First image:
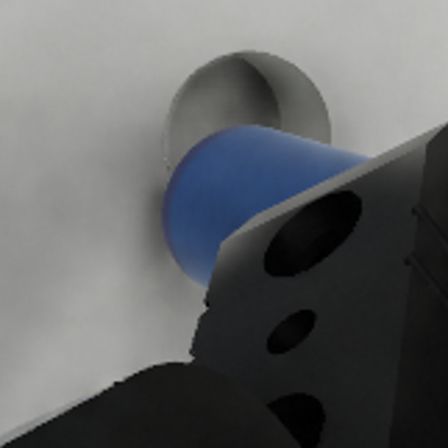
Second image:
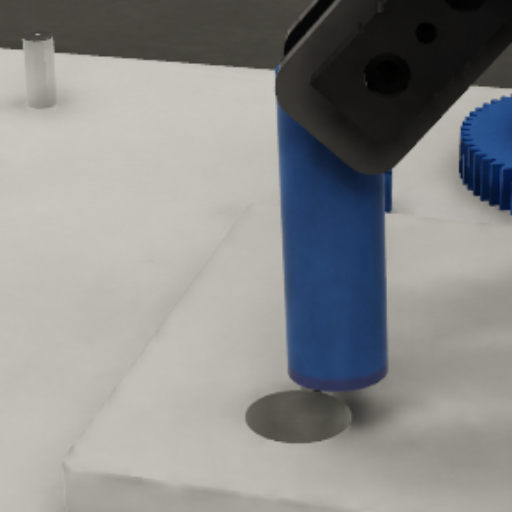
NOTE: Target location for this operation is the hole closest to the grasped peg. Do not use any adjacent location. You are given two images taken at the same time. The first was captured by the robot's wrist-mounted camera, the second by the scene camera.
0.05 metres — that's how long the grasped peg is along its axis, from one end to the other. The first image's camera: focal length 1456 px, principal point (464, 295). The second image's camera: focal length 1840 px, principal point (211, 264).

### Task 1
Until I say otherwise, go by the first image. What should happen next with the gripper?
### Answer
Swing the grasped peg's tail end 6° to the near side, pivoting on its leading end. Shift the grasped peg 6.6 mm toward the top of the picture and 1.1 mm to the far side. Then guide it straight in.
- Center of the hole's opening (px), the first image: (250, 139)
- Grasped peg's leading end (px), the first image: (242, 210)
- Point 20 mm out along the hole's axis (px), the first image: (329, 159)
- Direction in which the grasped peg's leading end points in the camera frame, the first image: [-0.54, -0.22, 0.81]
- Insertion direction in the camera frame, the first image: [-0.47, -0.18, 0.87]
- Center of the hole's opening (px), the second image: (298, 415)
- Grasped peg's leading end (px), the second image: (337, 373)
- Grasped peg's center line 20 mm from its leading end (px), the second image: (334, 254)
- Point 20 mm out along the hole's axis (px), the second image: (297, 303)
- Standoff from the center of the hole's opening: 6.5 mm
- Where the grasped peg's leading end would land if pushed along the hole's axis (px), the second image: (337, 409)
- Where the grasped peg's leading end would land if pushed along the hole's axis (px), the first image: (219, 201)
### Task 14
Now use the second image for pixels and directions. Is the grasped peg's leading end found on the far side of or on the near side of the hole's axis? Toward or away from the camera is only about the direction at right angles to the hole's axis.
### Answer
Far side
